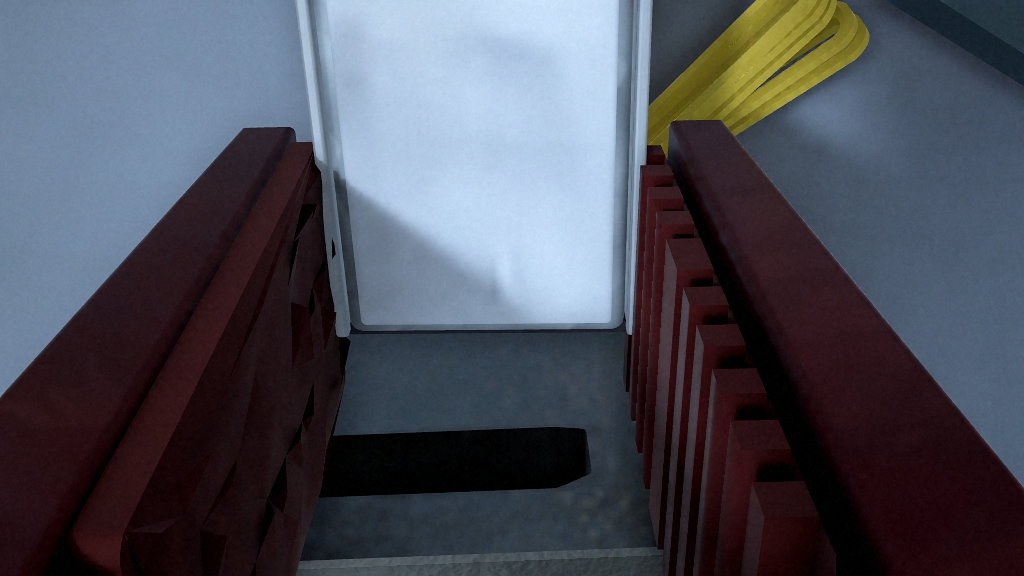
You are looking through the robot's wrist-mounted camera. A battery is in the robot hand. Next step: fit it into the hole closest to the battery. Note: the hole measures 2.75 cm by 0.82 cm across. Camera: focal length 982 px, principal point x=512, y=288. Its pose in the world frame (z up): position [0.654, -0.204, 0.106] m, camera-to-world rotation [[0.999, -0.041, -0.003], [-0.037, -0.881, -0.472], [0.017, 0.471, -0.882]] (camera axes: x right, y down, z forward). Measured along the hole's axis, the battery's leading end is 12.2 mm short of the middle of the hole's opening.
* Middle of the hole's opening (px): x=425, y=461
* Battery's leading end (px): x=488, y=330
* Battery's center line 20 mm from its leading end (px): x=477, y=78
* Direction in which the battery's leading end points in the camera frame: [0.03, 0.89, 0.46]
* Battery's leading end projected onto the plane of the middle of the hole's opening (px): x=495, y=455

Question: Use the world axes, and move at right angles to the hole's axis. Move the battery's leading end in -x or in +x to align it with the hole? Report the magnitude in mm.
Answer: -x, 5.8 mm

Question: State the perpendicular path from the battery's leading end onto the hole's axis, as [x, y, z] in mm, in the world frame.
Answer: [-5.8, 0.0, 0.5]

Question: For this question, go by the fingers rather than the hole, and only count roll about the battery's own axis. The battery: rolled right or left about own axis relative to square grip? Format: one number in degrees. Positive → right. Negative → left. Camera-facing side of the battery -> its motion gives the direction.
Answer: -2.2

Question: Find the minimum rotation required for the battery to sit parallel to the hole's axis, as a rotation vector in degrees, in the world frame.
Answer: [1, 0, 1]

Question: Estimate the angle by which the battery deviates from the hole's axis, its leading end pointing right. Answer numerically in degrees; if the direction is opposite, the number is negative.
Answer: -0.8

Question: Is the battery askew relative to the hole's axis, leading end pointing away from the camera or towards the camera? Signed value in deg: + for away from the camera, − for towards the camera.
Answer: -0.6

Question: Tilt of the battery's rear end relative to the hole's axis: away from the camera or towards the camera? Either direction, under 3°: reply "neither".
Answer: neither

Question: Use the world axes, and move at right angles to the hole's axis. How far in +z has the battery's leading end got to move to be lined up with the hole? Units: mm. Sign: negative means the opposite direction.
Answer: +0.5

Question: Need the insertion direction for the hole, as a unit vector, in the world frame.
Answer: [0.00, -1.00, 0.00]

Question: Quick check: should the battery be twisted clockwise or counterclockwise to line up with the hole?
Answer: counterclockwise

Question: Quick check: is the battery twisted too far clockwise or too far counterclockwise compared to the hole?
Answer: clockwise
